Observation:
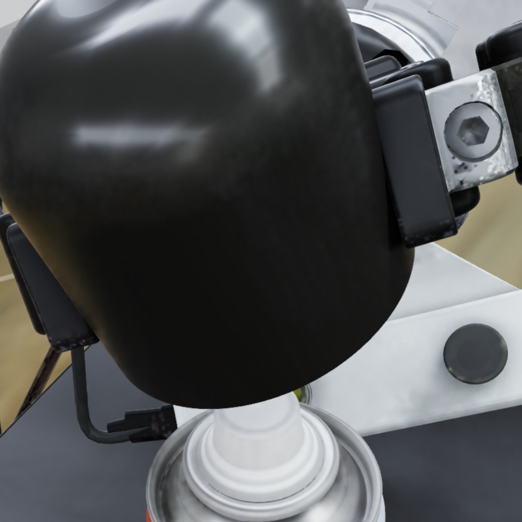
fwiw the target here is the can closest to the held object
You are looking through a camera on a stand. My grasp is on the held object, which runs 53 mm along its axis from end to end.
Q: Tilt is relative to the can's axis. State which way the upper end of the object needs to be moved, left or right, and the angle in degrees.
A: Right, 17 degrees
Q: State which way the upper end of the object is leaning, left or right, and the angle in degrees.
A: Left, 17 degrees
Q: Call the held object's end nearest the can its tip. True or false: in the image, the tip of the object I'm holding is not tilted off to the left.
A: True
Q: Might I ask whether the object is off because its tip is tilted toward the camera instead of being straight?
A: No
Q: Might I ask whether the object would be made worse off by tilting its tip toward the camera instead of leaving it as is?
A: No
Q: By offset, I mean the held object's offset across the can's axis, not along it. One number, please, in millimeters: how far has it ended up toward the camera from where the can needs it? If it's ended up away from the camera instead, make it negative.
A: +2 mm
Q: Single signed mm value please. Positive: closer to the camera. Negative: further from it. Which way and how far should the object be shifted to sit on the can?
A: -2
